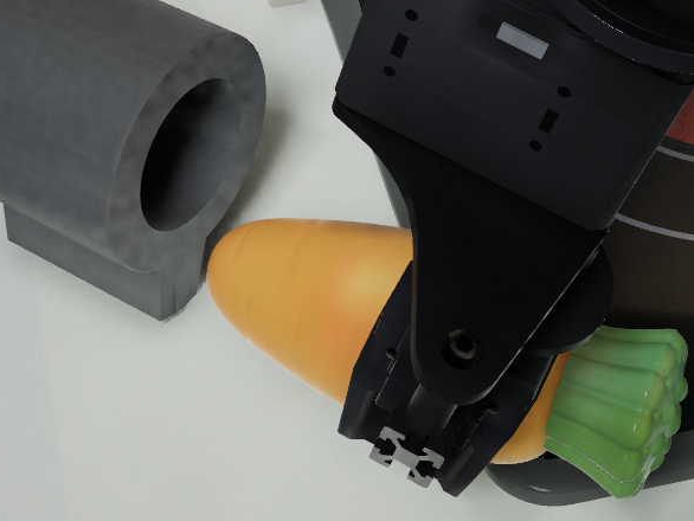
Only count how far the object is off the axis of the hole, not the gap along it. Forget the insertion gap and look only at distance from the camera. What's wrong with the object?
Too close to the camera.
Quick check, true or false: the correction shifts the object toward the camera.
False
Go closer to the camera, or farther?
Farther.
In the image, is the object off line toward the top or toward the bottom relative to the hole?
Toward the bottom
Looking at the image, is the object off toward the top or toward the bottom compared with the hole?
It's off toward the bottom of the image.
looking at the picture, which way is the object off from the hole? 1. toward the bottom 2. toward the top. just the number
1
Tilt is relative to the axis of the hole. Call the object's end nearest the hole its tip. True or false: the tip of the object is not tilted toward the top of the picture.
True
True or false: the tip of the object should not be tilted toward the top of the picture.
False
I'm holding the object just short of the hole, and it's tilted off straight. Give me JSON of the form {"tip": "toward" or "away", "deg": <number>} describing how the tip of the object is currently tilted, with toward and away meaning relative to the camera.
{"tip": "toward", "deg": 7}
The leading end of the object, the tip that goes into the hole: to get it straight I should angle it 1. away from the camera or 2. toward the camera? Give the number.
1
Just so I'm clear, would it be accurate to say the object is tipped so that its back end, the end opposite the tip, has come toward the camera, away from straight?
No
